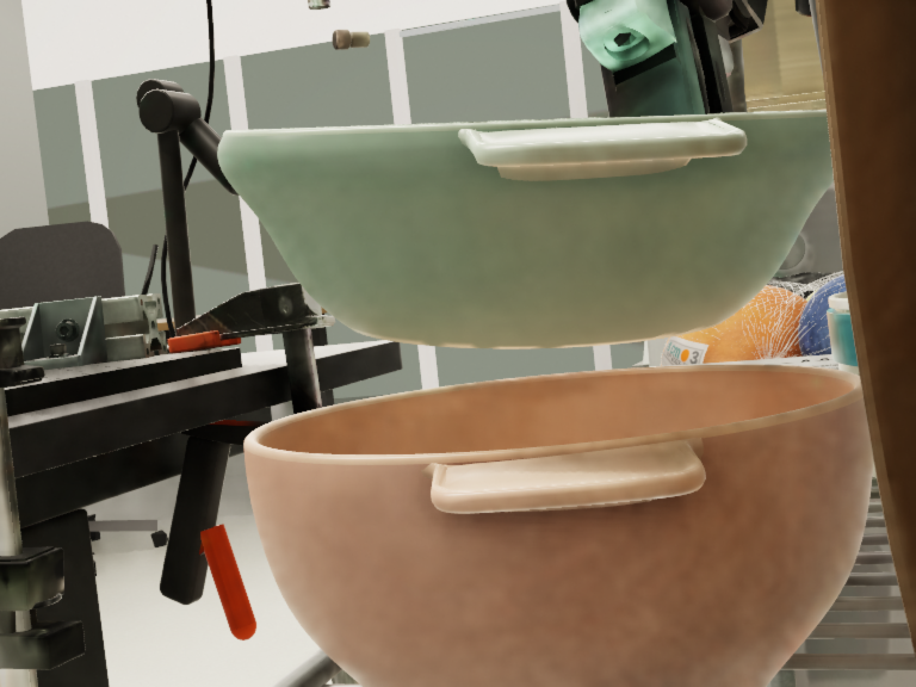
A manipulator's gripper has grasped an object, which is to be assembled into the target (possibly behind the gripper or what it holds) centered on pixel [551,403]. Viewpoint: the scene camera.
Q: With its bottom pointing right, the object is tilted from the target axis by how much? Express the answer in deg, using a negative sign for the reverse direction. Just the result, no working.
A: -4
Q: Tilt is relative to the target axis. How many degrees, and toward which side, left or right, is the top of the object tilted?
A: 4 degrees, right
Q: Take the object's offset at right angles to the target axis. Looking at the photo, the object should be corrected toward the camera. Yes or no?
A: Yes
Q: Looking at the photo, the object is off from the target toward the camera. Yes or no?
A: No
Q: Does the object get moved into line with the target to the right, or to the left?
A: right
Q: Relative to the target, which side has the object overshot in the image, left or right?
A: Left
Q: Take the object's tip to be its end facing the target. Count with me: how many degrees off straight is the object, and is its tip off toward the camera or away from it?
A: 6 degrees, away from the camera.
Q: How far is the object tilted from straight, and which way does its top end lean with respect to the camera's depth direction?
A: 6 degrees, top end toward the camera
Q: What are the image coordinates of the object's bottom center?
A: x=535, y=314
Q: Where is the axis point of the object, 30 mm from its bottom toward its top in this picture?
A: x=532, y=162
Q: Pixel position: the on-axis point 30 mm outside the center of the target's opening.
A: x=536, y=250
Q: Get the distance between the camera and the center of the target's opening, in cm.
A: 24.5 cm
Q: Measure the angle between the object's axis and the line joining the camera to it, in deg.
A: 81°
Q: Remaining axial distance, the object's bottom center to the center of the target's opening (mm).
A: 17.4 mm
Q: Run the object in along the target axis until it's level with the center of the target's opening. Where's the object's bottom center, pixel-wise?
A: x=544, y=400
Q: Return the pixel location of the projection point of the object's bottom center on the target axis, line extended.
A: x=542, y=314
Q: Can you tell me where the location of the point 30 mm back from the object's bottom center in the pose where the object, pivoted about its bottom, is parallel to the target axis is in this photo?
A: x=520, y=164
